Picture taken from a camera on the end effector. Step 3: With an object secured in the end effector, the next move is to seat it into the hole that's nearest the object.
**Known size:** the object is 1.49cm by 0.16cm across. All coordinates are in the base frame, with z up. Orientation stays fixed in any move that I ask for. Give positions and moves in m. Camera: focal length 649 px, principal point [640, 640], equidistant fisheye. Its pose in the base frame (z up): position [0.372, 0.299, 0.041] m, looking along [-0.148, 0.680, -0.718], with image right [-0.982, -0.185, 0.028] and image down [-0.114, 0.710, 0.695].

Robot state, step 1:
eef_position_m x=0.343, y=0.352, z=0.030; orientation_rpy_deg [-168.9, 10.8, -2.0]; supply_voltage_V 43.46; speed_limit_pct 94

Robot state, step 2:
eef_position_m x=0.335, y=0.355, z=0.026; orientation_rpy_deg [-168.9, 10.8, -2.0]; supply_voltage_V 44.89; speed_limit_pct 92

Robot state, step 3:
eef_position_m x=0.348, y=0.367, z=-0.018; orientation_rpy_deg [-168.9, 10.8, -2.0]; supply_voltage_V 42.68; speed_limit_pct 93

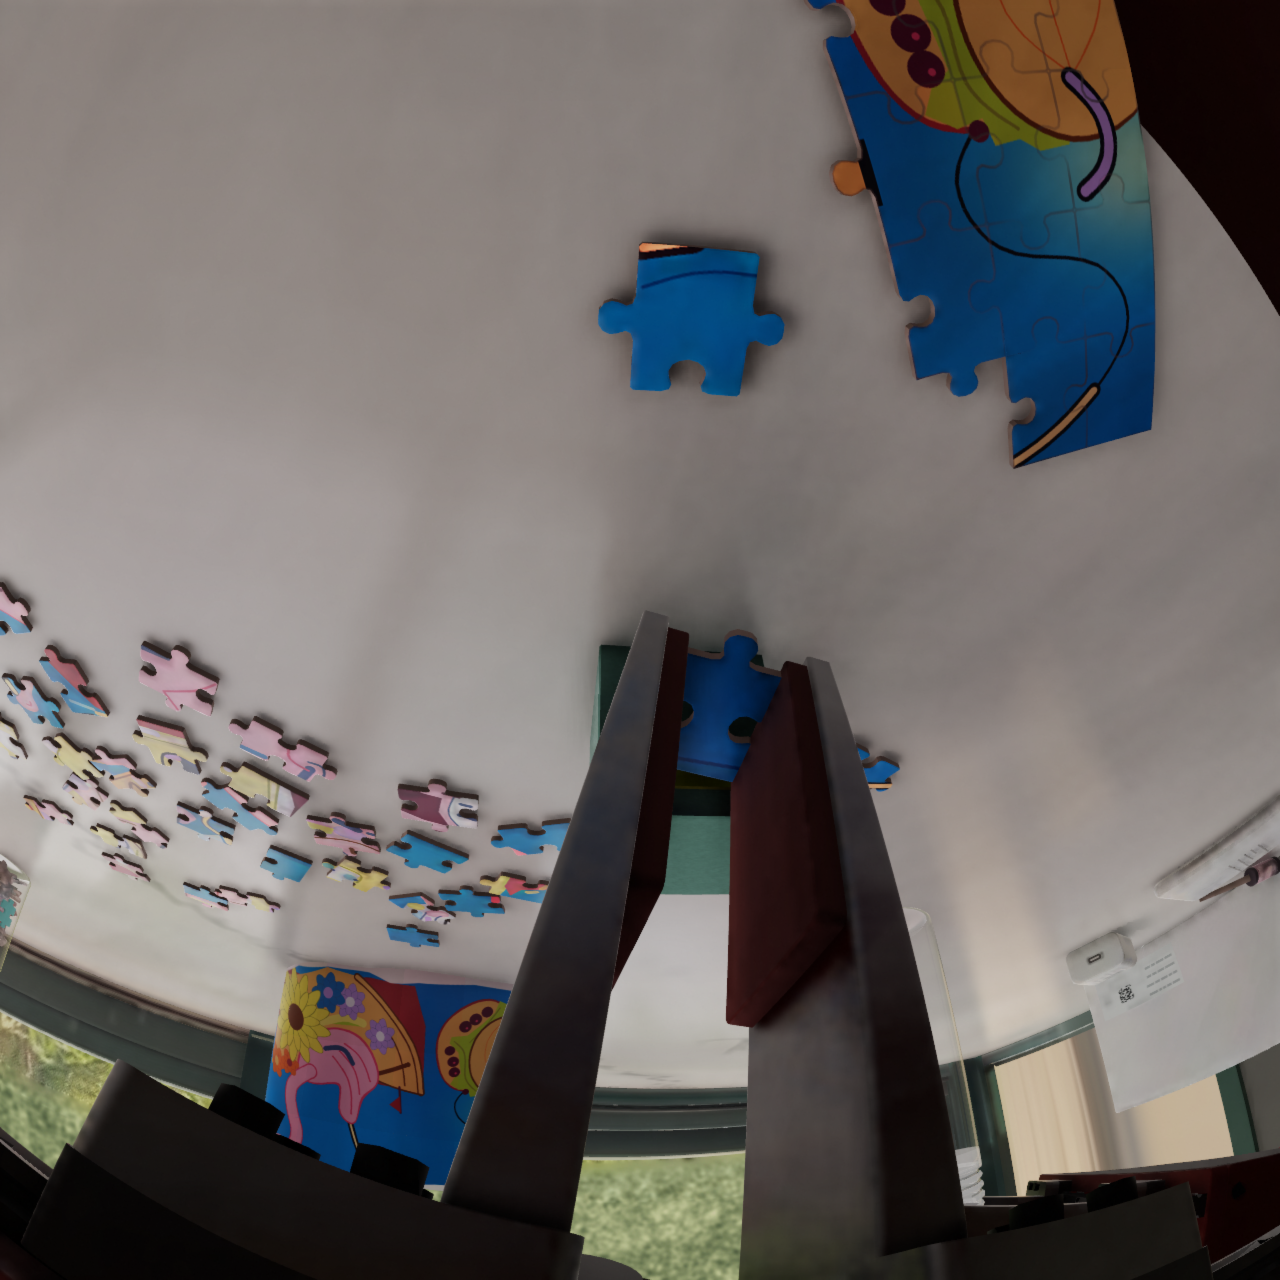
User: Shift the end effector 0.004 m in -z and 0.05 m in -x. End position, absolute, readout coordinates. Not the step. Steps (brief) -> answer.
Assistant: Now at x=0.348, y=0.367, z=-0.018
Move by x=-0.050, y=0.000, z=-0.004
x: 0.348 - 0.050 = 0.298
y: 0.367 + 0.000 = 0.367
z: -0.018 - 0.004 = -0.022
=> x=0.298, y=0.367, z=-0.022

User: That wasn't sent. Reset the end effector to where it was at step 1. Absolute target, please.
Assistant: x=0.343, y=0.352, z=0.030
